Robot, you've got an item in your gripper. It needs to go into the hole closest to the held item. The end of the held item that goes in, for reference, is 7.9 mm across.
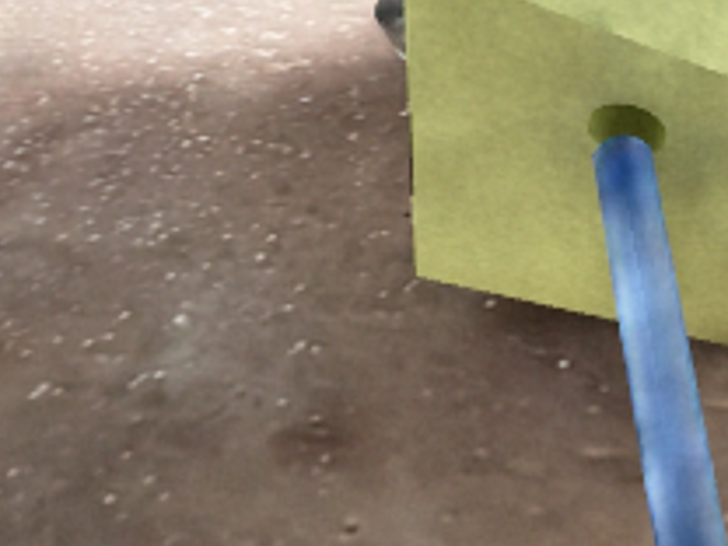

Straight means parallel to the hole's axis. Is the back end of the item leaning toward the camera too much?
No
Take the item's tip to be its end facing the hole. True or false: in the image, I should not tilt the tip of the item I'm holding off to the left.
True
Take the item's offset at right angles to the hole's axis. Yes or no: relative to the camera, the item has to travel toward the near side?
No
